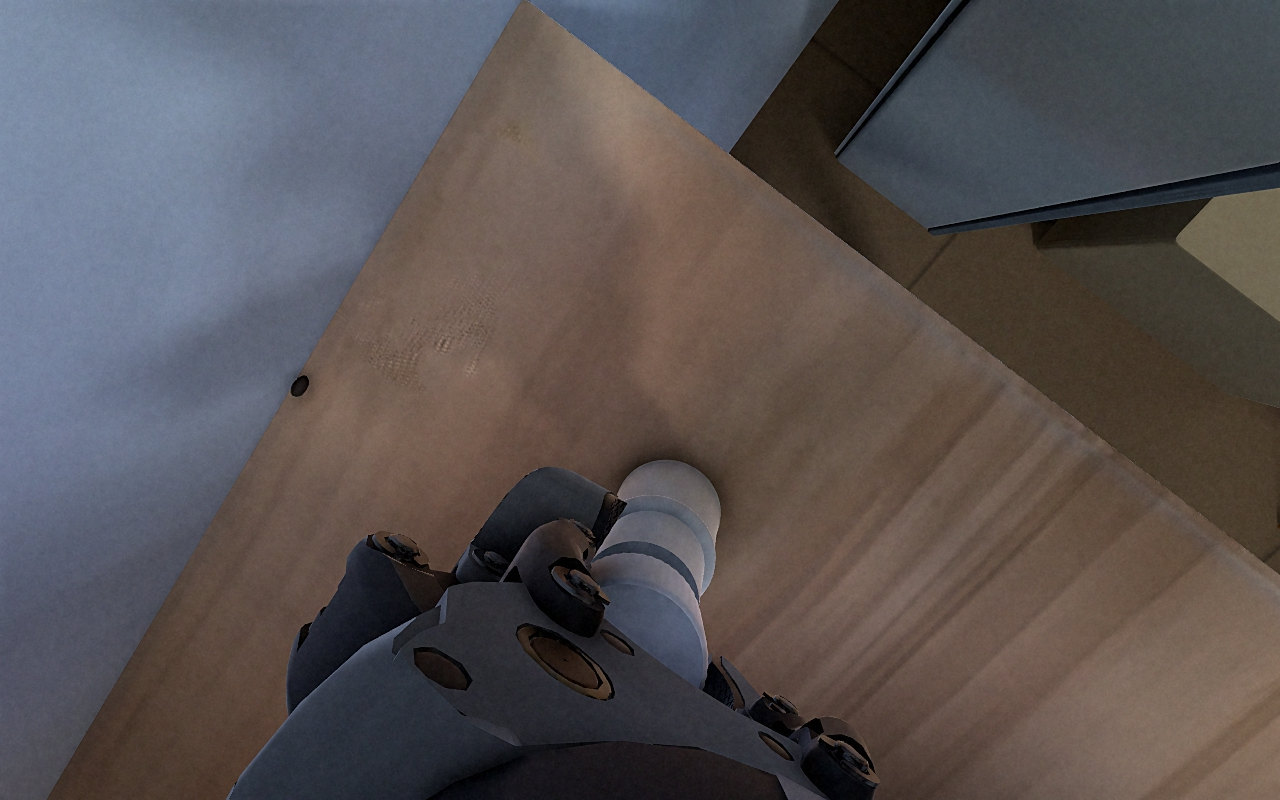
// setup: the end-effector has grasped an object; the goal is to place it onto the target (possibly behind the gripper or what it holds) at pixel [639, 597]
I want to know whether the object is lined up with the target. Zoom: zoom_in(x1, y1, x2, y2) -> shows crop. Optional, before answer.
zoom_in(510, 510, 790, 790)
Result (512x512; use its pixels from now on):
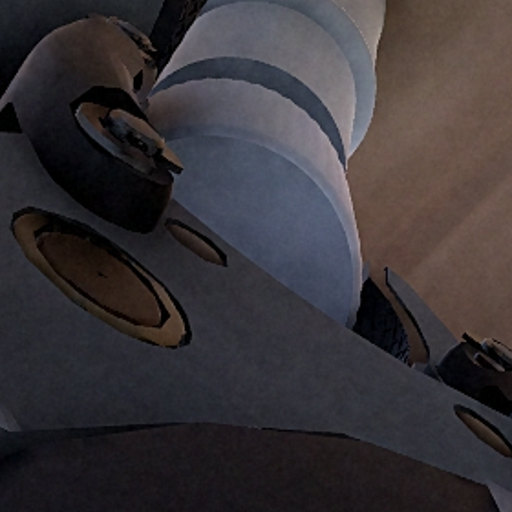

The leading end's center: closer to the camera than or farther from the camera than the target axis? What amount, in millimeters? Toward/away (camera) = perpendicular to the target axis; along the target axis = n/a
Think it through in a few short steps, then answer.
Leading end at [217, 209], target at [235, 160]
Gap along the axis ≈ 10.5 mm
Pushed straight on, it lands at [230, 172]
Its miss has a component of 13.7 px farther from the camera
Scale that way ≈ 6.2 px/mm
Offset = 13.7 / 6.2 = 2.2 mm
Answer: Farther, 2.2 mm

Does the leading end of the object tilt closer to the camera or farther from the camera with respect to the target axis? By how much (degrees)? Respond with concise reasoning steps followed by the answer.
If it were straight, the object would be seen about 31° from end-on
It's seen about 19° from end-on
Its tail end leans 31 - 19 = 12° closer to the camera, so its leading end points farther from the camera
Answer: Farther, 12°

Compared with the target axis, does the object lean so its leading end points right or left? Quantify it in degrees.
Left, 4°

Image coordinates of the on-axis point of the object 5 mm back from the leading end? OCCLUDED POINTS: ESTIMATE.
[216, 222]

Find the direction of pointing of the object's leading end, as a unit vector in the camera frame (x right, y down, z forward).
[0.02, -0.01, 1.00]

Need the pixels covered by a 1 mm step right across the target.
6.9

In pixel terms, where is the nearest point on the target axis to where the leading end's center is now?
[223, 196]
